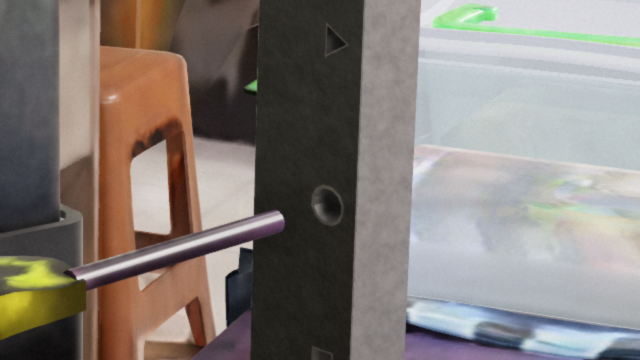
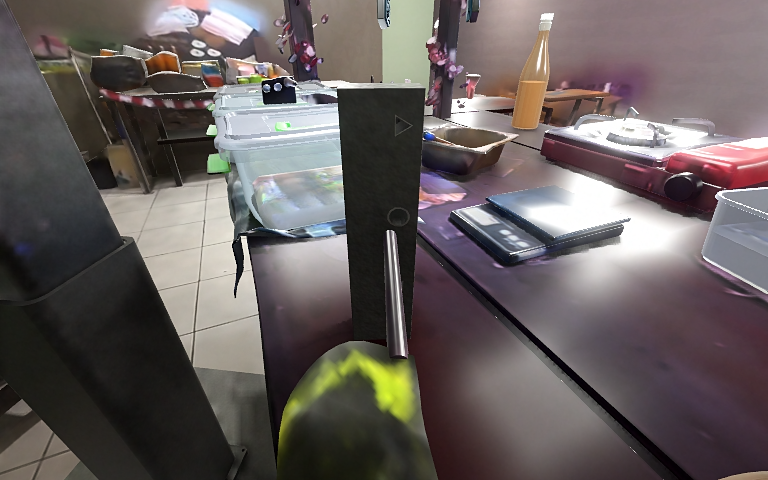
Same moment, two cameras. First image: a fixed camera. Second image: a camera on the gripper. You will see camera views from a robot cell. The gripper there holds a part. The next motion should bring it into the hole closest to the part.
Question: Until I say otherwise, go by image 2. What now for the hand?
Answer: Shift the part 0.0071 m to the right and 0.0023 m nearer to the camera. Then slide it straight in.
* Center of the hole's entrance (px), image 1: (327, 205)
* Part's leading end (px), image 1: (276, 221)
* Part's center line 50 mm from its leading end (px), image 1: (171, 255)
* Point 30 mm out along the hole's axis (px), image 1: (267, 223)
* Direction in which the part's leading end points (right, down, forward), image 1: [0.65, -0.20, 0.73]
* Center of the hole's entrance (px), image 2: (398, 217)
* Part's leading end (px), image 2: (389, 235)
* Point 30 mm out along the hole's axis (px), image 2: (402, 240)
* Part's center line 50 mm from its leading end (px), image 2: (396, 288)
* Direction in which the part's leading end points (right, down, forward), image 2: [-0.05, -0.52, 0.85]
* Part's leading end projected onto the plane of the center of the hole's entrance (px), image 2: (388, 221)
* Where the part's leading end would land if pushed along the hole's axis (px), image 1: (312, 210)
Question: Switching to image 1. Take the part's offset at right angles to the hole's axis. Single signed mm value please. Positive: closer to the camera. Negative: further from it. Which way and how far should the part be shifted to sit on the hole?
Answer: 7.4
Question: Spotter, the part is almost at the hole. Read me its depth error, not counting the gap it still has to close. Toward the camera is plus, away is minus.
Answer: -7.4 mm
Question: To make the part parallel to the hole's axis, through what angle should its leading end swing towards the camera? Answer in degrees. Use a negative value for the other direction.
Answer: 0
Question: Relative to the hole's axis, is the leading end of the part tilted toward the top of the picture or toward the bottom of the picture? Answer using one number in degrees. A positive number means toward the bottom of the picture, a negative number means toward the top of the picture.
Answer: -1
